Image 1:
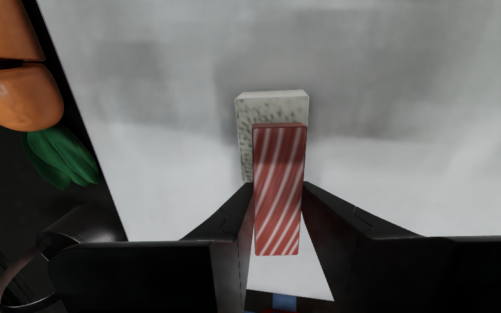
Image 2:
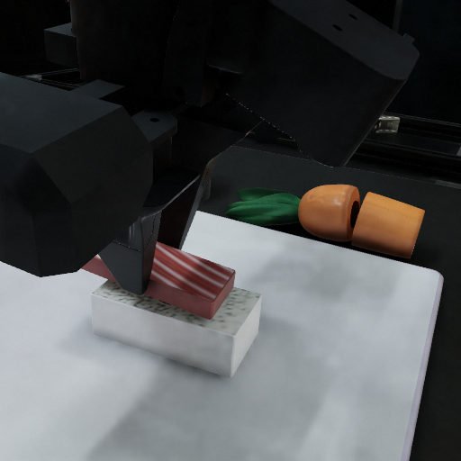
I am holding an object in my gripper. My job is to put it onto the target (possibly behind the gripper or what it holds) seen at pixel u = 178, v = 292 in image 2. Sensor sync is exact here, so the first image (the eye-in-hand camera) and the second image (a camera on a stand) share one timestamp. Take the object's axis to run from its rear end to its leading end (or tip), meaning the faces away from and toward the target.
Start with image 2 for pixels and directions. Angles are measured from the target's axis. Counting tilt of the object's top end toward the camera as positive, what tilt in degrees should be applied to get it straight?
-9°
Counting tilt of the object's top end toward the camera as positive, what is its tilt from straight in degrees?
9°
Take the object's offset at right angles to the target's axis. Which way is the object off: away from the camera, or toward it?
away
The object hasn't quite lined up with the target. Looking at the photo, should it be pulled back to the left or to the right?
It should be pulled back to the right.
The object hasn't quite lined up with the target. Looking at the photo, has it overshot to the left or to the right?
It has overshot to the left.
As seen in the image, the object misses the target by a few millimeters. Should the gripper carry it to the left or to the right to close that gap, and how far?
To the right, 13.4 mm
